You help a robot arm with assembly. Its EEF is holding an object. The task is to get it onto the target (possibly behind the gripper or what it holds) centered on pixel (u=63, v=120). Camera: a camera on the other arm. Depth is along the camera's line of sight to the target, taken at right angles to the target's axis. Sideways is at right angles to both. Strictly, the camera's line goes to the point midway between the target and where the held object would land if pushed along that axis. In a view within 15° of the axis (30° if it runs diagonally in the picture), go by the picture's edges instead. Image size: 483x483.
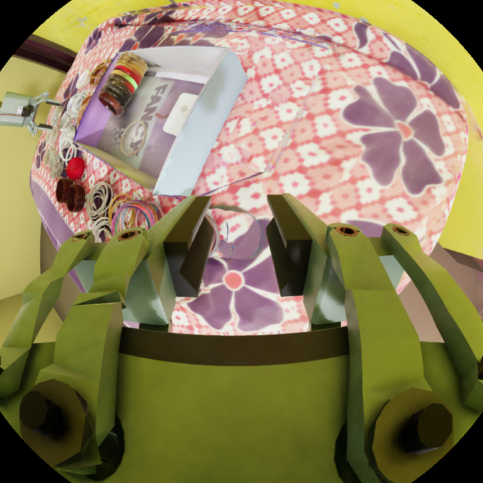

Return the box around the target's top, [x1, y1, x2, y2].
[58, 110, 68, 130]
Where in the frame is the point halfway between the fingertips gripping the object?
(58, 116)
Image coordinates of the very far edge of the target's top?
(60, 119)
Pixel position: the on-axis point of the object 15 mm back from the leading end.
(54, 116)
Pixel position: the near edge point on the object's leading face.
(59, 117)
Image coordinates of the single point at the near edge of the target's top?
(66, 121)
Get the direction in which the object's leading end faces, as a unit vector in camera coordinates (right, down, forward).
[0.48, -0.09, 0.87]
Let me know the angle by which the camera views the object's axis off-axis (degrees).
84°
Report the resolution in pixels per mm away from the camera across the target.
0.1
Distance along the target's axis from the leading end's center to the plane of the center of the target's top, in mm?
Can't tell exactly from this far: about 0 to 70 mm. A closer look would settle it.
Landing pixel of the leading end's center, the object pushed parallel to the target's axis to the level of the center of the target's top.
(62, 117)
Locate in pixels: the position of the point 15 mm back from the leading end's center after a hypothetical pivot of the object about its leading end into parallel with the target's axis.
(54, 115)
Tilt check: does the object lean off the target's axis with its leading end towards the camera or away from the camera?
Towards
